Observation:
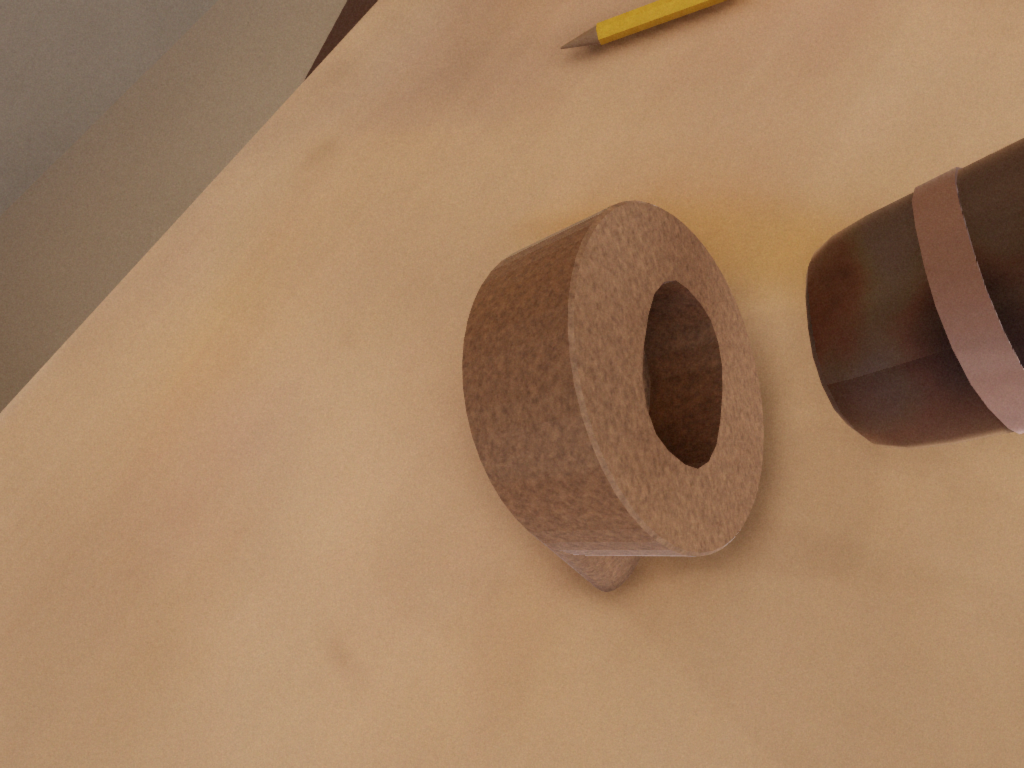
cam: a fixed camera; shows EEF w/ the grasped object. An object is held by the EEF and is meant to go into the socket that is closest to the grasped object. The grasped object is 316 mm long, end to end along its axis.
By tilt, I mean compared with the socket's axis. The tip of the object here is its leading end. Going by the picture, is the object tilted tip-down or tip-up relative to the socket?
tip-down
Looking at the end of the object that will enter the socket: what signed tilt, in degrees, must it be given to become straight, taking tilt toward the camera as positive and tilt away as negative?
5°
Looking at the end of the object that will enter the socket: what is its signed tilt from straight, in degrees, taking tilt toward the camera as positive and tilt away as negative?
-5°
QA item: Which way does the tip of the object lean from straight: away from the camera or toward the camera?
The tip leans 5° away from the camera.
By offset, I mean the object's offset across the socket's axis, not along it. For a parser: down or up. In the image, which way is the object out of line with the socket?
down
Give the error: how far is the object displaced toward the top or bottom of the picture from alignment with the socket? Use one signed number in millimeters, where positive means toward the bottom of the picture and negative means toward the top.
+1.5 mm
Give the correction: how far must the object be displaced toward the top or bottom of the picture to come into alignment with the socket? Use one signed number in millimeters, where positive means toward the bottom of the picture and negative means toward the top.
-1.5 mm
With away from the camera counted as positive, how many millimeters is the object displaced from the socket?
-4.2 mm
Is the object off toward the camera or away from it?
toward
